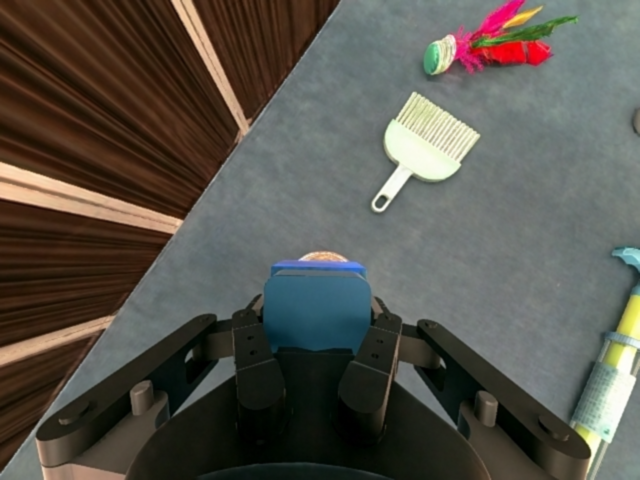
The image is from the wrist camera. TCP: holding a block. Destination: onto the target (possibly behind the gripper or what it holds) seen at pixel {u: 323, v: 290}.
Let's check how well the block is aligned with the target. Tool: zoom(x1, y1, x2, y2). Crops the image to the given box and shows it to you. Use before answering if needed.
zoom(230, 220, 390, 380)
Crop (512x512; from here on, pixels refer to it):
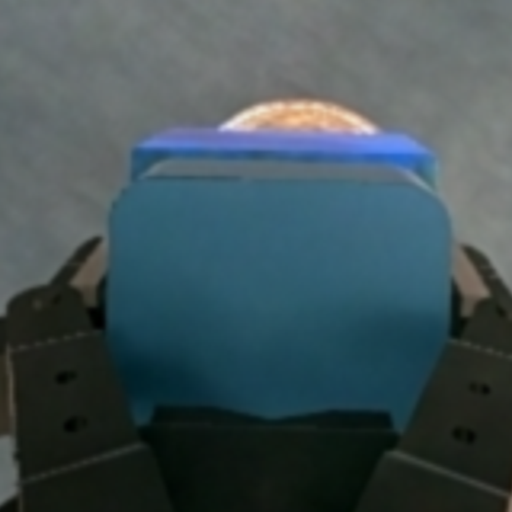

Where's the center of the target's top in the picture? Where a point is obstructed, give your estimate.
(298, 224)

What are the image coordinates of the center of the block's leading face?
(284, 249)

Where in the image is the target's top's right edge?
(424, 224)

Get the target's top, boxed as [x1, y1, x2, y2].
[173, 98, 424, 355]

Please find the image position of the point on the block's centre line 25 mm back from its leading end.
(281, 283)

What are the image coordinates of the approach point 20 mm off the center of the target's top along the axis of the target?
(298, 233)

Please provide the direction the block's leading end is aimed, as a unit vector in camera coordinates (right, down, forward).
[0.02, 0.00, 1.00]

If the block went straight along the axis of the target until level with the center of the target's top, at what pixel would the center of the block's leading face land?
(286, 227)

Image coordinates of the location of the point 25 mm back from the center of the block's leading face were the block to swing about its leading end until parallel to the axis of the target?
(282, 269)

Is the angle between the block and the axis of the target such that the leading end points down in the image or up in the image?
up

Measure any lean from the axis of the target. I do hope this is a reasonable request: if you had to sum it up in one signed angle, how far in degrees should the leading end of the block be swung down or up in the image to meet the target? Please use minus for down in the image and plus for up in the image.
-7°

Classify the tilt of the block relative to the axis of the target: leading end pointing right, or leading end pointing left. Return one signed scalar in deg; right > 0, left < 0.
0

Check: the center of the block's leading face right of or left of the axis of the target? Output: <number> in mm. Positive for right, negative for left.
-4

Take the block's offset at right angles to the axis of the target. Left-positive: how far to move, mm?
-4 mm
